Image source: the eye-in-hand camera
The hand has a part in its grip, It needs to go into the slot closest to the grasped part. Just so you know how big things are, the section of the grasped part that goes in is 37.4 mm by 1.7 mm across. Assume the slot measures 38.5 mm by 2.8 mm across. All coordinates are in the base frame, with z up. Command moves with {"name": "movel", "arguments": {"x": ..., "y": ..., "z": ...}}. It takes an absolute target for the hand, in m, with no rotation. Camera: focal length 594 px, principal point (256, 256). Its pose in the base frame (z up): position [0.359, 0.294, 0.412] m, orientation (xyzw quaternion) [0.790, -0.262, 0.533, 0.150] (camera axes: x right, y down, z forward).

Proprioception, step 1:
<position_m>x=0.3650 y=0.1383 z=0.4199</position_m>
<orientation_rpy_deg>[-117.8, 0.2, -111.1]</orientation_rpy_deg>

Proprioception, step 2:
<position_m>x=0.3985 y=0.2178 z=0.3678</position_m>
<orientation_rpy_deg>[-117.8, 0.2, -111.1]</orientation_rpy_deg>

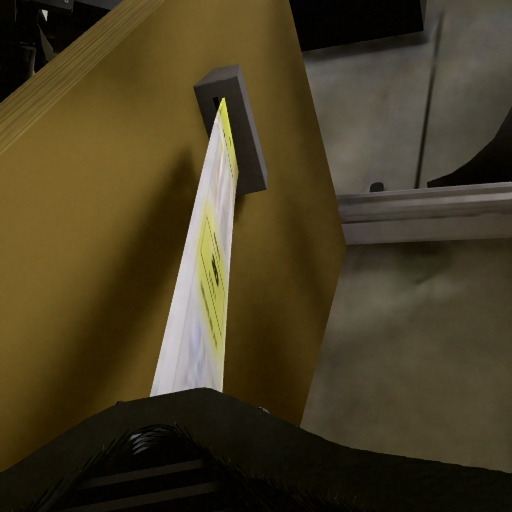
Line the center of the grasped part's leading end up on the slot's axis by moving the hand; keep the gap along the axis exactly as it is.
{"name": "movel", "arguments": {"x": 0.3969, "y": 0.2130, "z": 0.3624}}
